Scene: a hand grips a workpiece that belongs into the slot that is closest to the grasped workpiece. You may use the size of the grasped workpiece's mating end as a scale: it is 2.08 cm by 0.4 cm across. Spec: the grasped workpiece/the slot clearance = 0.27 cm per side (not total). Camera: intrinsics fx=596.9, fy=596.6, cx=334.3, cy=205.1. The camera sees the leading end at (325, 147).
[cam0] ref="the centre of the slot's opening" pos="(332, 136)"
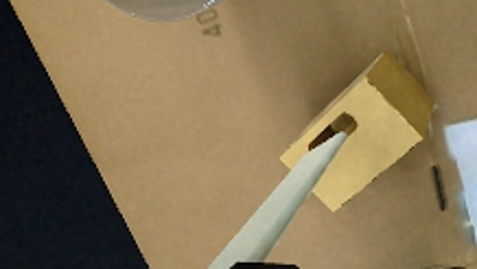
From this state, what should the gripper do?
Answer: Tilt the workpiece's rear end 4 deg left and 7 deg down in the image, pivoting on its leading end. Turn it 11 deg counterclockwise, as seen from its rear end. Shift the workpiece 2.5 mm left and 3.1 mm down in the image. Then guide it straight in.
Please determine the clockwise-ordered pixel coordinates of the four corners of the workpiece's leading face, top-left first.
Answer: (302, 156), (343, 130), (348, 138), (307, 164)
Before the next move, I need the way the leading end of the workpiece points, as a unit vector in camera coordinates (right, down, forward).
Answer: [0.17, -0.33, 0.93]
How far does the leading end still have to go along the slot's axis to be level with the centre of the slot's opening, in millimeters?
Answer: 21.4 mm
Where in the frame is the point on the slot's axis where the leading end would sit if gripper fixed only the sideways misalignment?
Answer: (319, 154)
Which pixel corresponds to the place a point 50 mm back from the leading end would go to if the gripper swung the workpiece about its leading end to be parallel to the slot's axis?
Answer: (286, 201)
